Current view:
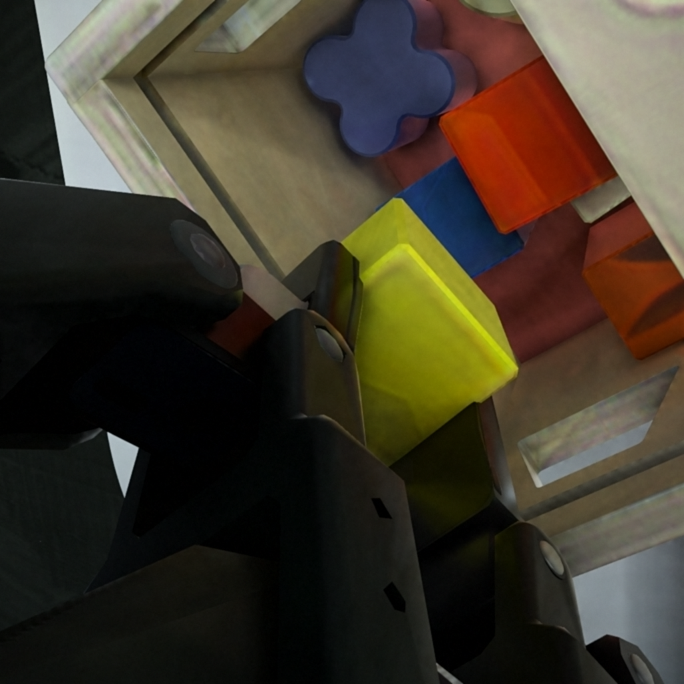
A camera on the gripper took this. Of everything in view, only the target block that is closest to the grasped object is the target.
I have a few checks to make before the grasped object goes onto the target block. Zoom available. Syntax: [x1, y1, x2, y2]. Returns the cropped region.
[210, 40, 600, 430]
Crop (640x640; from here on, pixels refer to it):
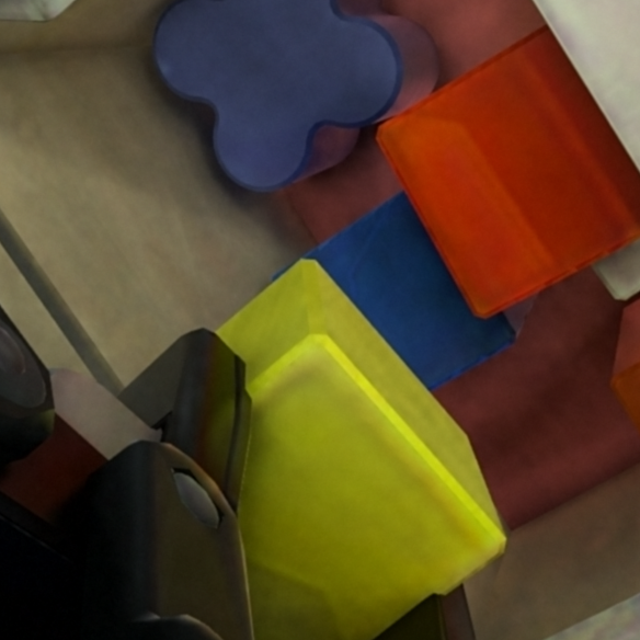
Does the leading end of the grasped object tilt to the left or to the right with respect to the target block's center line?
left
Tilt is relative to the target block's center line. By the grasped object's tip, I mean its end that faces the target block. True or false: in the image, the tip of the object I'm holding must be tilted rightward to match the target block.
True
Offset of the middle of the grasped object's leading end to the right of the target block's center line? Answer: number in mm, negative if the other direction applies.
0
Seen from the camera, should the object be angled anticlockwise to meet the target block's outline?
No
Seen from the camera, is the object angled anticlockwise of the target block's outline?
Yes
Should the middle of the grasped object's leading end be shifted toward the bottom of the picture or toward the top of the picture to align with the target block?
up
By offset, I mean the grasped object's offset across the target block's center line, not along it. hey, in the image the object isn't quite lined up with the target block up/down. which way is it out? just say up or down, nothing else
down
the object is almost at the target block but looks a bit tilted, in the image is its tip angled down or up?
its tip is angled up.
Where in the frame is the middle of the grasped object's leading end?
(293, 427)
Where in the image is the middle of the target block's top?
(389, 310)
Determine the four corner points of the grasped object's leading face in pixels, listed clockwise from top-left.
(113, 415), (308, 250), (473, 440), (279, 585)
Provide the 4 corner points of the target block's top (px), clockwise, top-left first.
(265, 280), (419, 178), (520, 341), (362, 432)
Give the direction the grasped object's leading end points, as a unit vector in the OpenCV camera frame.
[0.03, -0.43, 0.90]
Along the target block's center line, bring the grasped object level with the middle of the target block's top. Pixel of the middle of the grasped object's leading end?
(390, 322)
